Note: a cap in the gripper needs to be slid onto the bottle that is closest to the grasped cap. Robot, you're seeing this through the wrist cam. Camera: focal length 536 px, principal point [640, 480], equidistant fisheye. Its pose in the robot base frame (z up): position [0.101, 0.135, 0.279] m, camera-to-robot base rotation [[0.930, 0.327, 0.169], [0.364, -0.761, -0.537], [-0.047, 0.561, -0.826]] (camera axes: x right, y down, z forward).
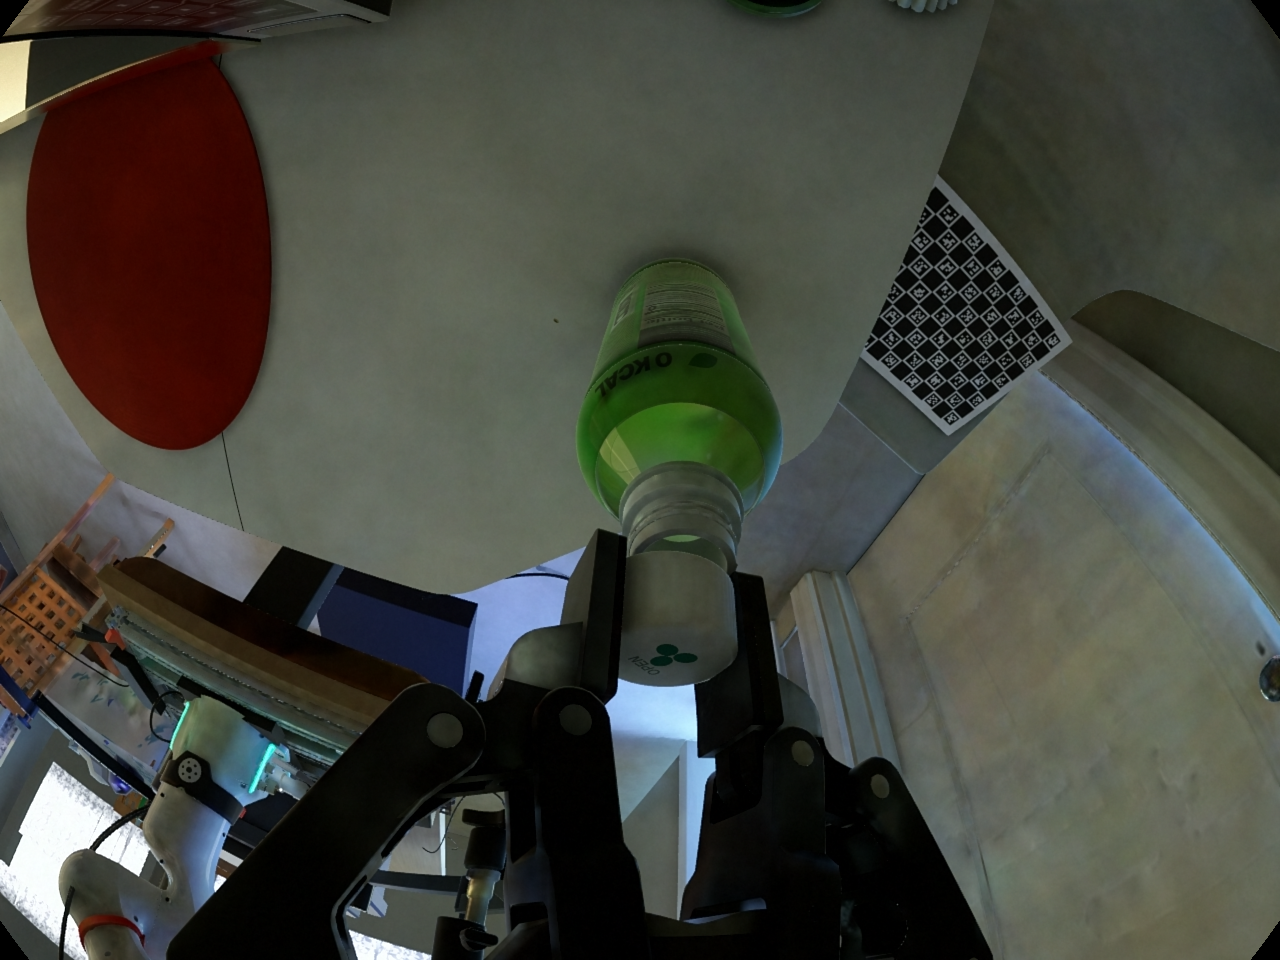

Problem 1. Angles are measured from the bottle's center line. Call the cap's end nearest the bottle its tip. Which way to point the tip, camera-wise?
Away from the camera.
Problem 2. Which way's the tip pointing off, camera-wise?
Toward the camera.
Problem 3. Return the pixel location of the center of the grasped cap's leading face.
[665, 590]
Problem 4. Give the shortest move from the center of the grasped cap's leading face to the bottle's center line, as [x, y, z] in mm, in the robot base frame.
[3.7, 1.3, 0.0]
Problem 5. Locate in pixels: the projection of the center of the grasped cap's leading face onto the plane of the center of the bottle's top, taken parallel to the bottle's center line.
[665, 569]
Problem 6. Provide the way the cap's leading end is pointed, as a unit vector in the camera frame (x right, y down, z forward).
[0.04, -0.69, 0.72]
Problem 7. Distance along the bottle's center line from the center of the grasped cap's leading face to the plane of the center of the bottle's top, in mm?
7 mm
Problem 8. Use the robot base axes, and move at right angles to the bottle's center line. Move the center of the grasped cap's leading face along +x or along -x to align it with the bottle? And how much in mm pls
+x, 4 mm
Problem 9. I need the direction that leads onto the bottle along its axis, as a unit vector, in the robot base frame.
[0.00, 0.00, -1.00]
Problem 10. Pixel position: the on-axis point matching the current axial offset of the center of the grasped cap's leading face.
[683, 590]
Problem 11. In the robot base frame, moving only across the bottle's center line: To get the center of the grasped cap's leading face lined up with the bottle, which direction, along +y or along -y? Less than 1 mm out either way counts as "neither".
+y
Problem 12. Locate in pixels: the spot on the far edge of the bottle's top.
[682, 606]
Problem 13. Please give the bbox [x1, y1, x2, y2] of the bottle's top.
[628, 528, 737, 606]
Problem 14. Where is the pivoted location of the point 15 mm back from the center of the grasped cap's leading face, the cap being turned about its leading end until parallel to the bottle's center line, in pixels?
[664, 643]
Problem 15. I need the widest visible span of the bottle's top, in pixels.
108 px
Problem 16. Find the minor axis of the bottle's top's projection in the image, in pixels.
78 px
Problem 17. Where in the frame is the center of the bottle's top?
[682, 569]
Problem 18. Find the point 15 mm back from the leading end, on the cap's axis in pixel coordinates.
[664, 649]
